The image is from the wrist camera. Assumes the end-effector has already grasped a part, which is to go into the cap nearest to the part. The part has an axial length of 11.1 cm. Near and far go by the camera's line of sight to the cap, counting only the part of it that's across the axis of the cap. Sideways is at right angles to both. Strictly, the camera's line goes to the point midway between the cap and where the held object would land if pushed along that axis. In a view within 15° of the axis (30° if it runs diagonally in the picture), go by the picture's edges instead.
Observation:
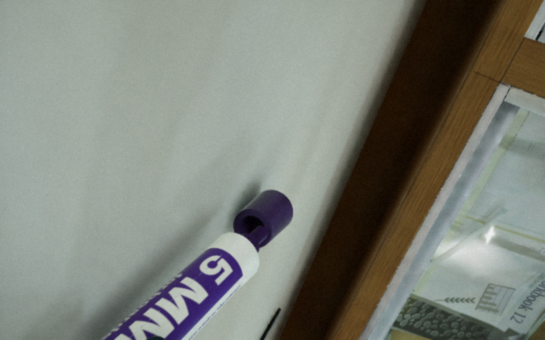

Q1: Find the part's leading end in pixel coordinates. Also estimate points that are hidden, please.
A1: [264, 229]

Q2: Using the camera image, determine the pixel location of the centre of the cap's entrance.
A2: [252, 229]

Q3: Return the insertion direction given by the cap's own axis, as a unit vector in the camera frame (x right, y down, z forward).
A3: [0.35, -0.24, 0.90]

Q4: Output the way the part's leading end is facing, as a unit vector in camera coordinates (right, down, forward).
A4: [0.46, -0.35, 0.82]

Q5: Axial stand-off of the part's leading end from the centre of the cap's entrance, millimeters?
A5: 7.9 mm

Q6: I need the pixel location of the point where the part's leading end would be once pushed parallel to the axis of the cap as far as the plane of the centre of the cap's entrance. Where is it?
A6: [272, 221]

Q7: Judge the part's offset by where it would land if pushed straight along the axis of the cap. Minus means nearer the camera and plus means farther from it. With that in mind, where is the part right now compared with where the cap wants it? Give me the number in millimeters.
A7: -8.9 mm

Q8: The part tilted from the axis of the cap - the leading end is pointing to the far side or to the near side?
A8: near side

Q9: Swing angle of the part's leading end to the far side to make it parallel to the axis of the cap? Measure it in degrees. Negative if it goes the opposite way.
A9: 10
